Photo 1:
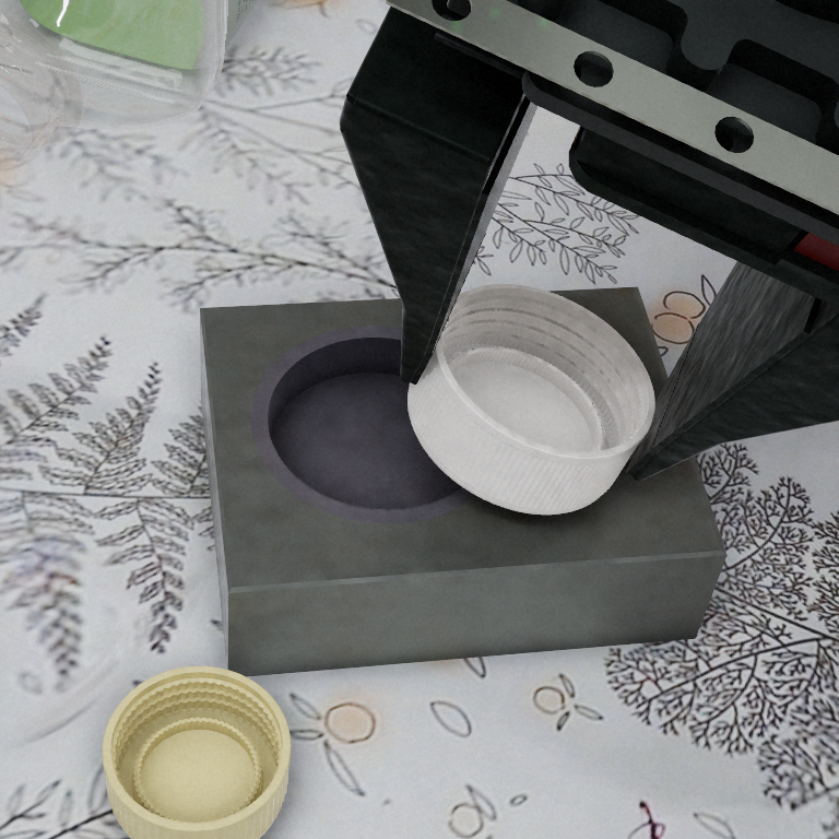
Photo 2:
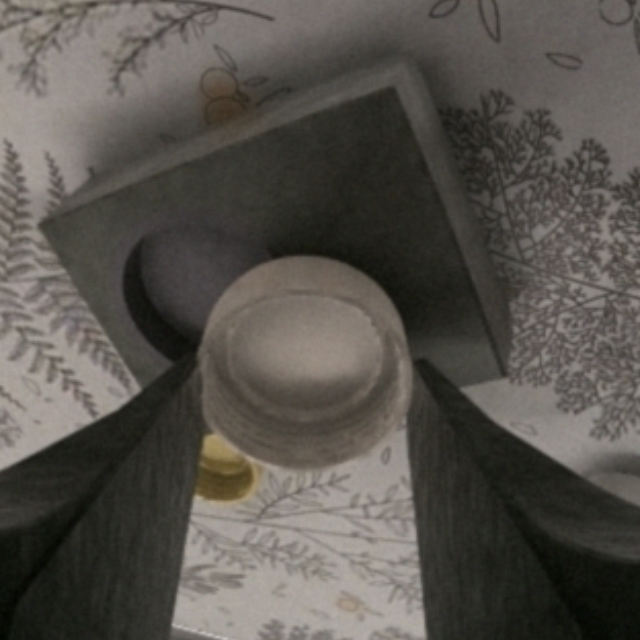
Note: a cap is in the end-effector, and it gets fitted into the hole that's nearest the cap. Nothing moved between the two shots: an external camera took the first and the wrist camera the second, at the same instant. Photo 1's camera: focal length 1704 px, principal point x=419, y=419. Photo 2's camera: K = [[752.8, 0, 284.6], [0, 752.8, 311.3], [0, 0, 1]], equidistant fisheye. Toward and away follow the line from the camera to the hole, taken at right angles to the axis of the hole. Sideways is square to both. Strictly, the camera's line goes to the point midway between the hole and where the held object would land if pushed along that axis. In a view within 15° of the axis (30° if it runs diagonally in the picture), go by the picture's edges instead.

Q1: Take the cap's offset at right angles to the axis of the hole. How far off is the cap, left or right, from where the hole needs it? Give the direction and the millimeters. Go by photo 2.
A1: 21.7 mm right
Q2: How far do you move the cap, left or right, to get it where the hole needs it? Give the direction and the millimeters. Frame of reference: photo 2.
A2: 21.7 mm left
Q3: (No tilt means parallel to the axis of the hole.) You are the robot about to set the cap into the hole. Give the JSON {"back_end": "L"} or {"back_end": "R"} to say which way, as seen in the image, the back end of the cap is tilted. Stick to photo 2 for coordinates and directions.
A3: {"back_end": "R"}
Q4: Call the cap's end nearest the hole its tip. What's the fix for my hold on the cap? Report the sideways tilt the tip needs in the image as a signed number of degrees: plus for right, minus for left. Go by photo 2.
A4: 9°
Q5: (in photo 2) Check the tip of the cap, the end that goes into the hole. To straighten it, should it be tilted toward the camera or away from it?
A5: Toward the camera
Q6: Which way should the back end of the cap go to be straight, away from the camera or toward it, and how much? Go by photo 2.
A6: Away from the camera, 12 degrees.
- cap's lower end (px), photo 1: x=510, y=430
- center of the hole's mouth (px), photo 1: x=381, y=419
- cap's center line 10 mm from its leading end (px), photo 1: x=532, y=392
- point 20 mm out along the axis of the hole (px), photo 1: x=389, y=344
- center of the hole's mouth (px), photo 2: x=207, y=305
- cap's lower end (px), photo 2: x=304, y=344
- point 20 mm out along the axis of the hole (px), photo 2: x=173, y=360
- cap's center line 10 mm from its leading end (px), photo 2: x=304, y=369
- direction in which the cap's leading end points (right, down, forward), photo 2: [0.04, -0.45, 0.89]
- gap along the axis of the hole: 7.4 mm
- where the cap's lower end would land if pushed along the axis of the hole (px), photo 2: x=313, y=323
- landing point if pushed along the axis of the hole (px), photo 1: x=505, y=457
